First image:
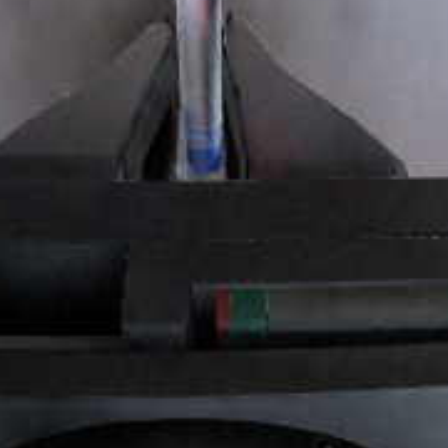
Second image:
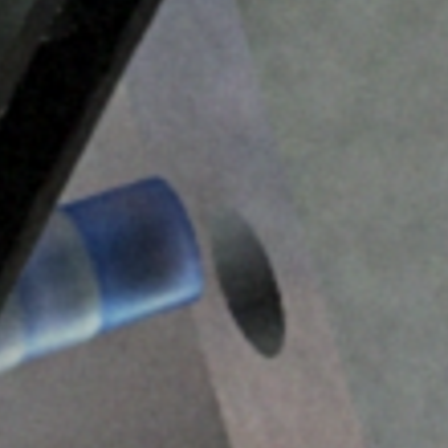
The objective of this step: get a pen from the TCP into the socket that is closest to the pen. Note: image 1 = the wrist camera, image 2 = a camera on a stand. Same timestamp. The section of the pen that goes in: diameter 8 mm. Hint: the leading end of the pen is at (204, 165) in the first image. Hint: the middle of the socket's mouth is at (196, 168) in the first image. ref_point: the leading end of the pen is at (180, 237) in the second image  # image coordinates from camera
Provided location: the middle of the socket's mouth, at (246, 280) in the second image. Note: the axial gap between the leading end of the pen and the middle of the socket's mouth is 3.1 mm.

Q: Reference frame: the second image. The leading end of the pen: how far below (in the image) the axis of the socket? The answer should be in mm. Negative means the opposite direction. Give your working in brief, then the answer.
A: Leading end at (180, 237), socket at (246, 280)
Gap along the axis ≈ 3.1 mm
Pushed straight in, it lands at (228, 220)
Its miss has a component of 62.6 px up in the image
Scale that way ≈ 17.59 px/mm
Offset = 62.6 / 17.59 = 3.6 mm
Final answer: -3.6
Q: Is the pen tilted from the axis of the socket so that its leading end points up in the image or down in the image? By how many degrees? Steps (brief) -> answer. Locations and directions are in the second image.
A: Leading end at (180, 237)
10 mm back along its center line: (20, 288)
If it were straight, that would be at (20, 293)
The difference has a component of 4.7 px up in the image
At about 17.92 px/mm, that's 4.7 / 17.92 = 0.3 mm
Its tail end leans asin(0.3 / 10) = 2° that way, so its leading end points down in the image
Final answer: down, 2°
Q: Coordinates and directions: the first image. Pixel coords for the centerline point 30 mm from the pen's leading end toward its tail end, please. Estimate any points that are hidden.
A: (199, 42)
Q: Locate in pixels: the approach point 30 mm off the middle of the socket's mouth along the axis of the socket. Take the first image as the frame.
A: (191, 46)
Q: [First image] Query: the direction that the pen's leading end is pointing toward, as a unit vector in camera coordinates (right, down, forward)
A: [0.00, 0.80, 0.60]
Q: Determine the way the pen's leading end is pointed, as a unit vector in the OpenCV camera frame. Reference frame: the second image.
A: [0.89, -0.27, 0.37]
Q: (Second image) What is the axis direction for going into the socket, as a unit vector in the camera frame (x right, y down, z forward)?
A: [0.89, -0.30, 0.35]
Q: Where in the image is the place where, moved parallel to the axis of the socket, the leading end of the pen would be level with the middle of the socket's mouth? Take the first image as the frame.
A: (205, 177)
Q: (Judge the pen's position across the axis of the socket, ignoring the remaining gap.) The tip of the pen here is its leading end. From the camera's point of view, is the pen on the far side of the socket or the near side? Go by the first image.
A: The near side
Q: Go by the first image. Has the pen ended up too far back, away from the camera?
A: No
